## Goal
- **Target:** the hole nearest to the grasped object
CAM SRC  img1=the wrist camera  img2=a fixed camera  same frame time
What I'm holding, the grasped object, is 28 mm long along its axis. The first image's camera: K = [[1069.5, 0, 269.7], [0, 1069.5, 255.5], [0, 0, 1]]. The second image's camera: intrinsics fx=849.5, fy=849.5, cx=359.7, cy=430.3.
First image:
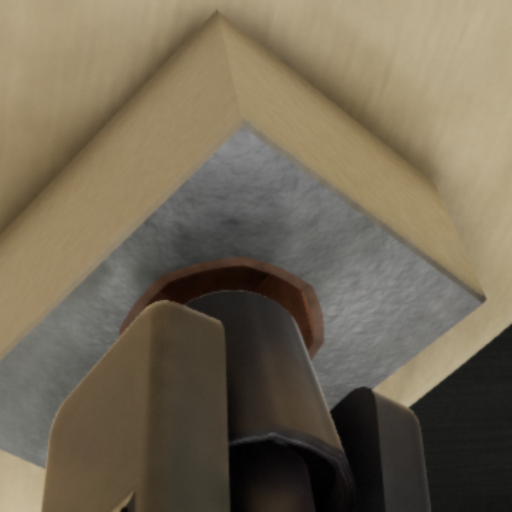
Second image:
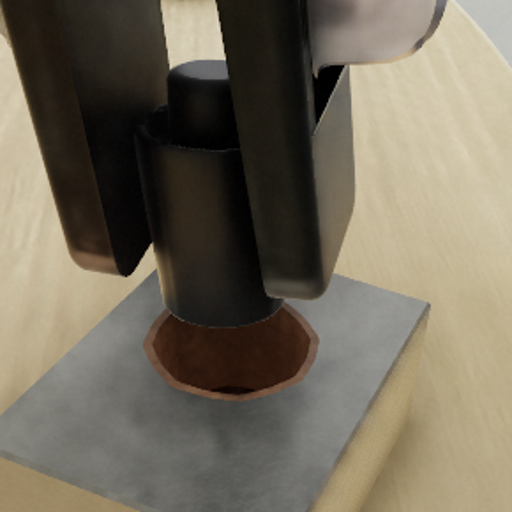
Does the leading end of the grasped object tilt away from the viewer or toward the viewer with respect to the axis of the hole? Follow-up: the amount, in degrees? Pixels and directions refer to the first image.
7 degrees away

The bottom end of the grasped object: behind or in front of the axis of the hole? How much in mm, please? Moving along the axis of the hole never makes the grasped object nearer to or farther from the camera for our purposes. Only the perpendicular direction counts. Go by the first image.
3 mm in front

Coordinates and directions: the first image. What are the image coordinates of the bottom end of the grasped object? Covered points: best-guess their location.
(227, 349)

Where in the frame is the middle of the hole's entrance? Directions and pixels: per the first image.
(223, 336)

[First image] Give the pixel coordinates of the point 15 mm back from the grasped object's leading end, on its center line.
(244, 449)

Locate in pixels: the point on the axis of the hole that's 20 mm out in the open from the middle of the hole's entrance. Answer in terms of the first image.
(247, 481)

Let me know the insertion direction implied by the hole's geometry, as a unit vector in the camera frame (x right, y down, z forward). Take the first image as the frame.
[-0.15, -0.64, 0.76]

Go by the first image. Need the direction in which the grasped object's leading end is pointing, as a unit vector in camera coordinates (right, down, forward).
[-0.14, -0.55, 0.83]

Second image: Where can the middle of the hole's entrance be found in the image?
(232, 342)

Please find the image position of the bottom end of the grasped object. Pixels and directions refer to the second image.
(224, 297)

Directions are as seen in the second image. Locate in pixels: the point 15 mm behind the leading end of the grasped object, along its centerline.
(218, 186)

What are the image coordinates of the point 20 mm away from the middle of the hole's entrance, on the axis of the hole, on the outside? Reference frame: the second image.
(231, 207)

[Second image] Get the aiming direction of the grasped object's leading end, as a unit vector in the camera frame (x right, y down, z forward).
[-0.05, 0.78, 0.62]

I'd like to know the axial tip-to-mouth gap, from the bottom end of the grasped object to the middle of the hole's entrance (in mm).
5

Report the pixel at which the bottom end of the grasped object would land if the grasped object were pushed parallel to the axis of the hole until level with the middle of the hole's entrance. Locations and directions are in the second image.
(225, 328)

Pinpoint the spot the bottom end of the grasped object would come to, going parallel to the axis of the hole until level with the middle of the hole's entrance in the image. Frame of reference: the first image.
(222, 316)

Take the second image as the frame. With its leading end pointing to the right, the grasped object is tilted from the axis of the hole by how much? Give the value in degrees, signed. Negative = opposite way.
2

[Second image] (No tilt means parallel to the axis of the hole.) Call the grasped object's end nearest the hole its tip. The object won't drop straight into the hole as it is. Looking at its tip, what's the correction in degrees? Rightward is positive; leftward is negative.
-2°
